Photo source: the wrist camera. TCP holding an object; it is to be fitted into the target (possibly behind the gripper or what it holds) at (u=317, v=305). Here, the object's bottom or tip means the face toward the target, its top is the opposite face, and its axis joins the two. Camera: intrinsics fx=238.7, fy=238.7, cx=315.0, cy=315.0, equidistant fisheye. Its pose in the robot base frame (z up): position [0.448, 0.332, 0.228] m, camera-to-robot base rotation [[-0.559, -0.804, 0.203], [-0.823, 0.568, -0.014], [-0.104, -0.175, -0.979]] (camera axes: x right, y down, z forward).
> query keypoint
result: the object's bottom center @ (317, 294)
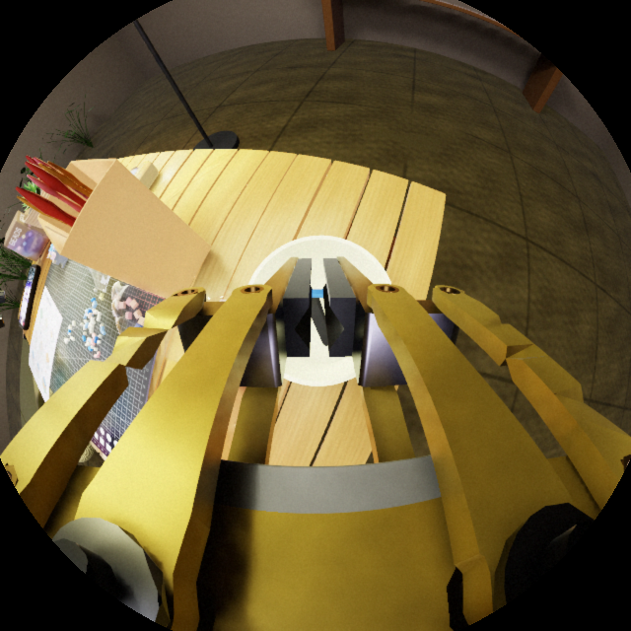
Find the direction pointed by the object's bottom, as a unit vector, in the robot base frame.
[0.05, 0.08, -1.00]
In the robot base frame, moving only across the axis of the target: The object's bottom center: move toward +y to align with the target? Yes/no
yes
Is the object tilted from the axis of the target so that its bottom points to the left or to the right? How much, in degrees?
left, 5.6 deg
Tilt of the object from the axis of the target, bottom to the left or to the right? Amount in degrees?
left, 5.6 deg
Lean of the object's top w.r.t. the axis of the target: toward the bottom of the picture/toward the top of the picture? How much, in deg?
Unclear from this view: probably between 11.0 deg up and 17.0 deg down. A closer look or another angle would help.
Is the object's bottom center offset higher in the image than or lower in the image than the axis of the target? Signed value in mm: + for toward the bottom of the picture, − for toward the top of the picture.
-5
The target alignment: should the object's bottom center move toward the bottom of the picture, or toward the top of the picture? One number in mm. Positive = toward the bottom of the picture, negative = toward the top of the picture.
5
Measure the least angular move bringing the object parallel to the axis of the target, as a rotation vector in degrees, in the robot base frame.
[-5, 3, 0]
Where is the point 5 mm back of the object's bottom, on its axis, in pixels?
(317, 291)
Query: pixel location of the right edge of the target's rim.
(391, 304)
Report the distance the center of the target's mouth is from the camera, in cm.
14.4 cm
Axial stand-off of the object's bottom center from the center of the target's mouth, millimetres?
Hard to tell from nearly end-on: about 1 to 17 mm. A side view would help.
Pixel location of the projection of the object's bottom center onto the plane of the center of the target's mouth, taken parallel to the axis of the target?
(318, 297)
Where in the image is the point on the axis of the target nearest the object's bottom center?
(316, 303)
